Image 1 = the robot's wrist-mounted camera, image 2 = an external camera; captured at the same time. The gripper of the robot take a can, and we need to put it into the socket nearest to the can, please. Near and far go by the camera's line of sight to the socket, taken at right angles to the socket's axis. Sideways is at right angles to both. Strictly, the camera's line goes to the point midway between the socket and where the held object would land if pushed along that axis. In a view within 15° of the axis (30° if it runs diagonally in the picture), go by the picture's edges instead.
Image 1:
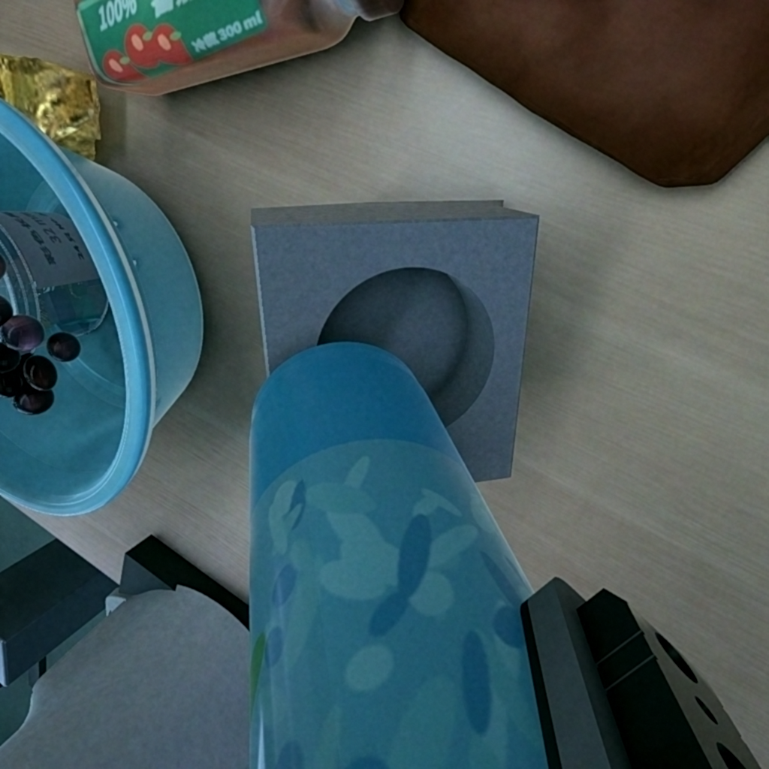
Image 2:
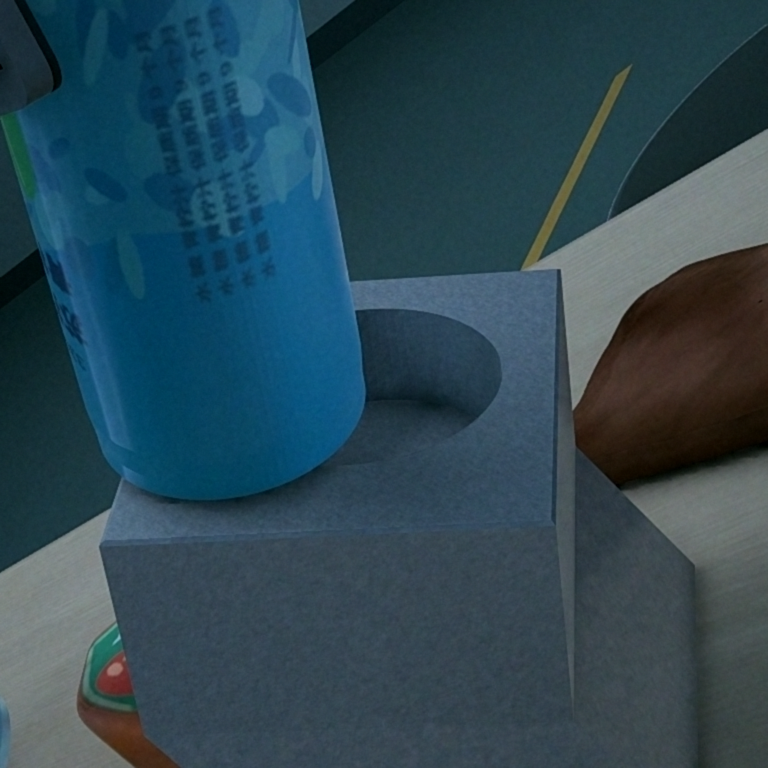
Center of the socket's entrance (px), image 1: (407, 360)
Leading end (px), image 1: (339, 418)
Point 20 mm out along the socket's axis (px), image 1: (427, 386)
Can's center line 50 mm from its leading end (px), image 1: (373, 548)
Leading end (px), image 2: (231, 408)
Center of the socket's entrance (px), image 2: (358, 382)
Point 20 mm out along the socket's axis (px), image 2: (345, 293)
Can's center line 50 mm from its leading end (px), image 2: (179, 188)
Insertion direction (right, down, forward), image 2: [0.12, 0.84, 0.53]
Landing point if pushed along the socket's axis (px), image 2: (235, 430)
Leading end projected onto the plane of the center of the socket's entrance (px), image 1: (337, 411)
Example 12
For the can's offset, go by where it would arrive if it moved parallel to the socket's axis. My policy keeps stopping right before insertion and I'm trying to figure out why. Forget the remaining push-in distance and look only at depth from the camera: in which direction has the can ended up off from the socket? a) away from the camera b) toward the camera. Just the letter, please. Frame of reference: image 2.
b
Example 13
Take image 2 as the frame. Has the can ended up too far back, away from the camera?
No
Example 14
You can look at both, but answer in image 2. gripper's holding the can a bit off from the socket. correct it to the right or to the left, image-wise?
to the right
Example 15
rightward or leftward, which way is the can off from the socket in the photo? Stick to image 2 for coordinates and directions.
leftward
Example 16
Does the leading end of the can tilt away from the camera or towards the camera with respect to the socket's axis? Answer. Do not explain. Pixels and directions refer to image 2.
Away
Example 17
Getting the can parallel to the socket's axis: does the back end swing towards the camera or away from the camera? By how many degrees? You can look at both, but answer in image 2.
Away, 6.8 degrees
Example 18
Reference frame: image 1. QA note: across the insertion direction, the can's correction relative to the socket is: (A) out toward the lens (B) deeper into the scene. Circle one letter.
A
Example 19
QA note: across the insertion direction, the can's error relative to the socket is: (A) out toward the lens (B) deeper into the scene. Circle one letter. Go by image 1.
B
